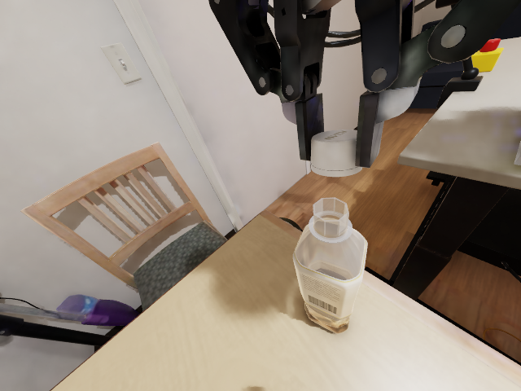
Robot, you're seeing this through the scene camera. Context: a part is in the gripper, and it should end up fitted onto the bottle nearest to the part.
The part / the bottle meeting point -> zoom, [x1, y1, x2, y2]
[270, 100, 420, 250]
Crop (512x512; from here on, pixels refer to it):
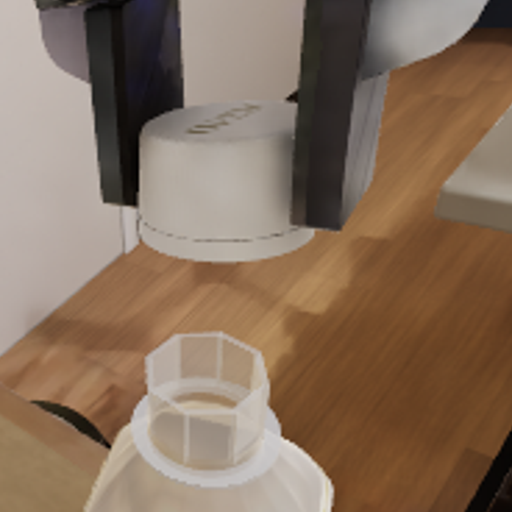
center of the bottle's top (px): [204, 370]
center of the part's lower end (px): [222, 228]
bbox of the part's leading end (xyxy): [139, 199, 314, 263]
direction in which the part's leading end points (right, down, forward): [0.17, 0.85, 0.50]

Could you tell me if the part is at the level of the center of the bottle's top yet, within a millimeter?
no
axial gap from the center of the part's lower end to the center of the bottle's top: 29.6 mm
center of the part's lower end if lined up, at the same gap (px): [207, 260]
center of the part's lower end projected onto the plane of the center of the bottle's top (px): [217, 338]

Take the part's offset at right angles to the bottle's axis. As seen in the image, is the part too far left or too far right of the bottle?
Too far right

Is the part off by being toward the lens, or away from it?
Away from the lens, 10.3 mm.

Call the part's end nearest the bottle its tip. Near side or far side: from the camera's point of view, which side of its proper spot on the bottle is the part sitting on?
Far side

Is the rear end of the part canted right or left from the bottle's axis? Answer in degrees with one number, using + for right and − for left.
0

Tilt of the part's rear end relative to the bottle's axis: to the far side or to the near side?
far side

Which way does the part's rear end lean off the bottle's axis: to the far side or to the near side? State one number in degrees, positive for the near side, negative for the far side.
-11
